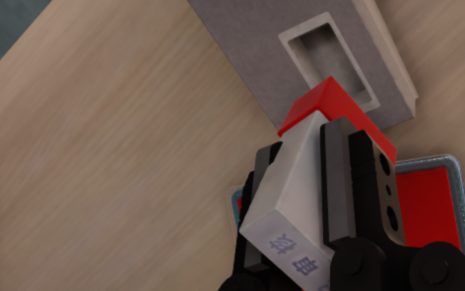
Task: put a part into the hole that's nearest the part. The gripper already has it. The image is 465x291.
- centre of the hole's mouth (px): [330, 71]
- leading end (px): [346, 126]
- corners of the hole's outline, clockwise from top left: [286, 41], [328, 21], [372, 100], [333, 116]
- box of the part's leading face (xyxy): [293, 74, 397, 172]
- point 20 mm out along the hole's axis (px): [322, 94]
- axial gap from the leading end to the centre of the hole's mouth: 34.1 mm
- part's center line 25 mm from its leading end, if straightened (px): [335, 168]
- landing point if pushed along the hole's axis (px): [356, 83]
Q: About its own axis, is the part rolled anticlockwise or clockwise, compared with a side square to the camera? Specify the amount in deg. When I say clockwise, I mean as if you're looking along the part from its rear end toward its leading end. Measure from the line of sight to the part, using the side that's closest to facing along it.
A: 35° clockwise
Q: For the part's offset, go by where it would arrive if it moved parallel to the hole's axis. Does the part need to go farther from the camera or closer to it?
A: Closer to the camera, by 1.7 mm.
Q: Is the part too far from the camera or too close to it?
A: Too far from the camera, by 1.7 mm.
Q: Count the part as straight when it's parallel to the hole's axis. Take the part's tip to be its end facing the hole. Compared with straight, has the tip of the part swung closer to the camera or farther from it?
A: farther
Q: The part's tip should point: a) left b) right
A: a
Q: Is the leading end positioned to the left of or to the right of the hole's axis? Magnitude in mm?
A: 12.0 mm right
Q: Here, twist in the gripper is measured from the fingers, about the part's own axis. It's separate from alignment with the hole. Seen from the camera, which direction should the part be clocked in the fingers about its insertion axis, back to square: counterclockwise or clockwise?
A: clockwise
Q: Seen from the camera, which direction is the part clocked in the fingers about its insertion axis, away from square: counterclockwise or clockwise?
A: counterclockwise
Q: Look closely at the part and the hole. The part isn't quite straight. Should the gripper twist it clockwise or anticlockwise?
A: clockwise
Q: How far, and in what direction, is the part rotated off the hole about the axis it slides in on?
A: 12 degrees counterclockwise
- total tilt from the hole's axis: 2°
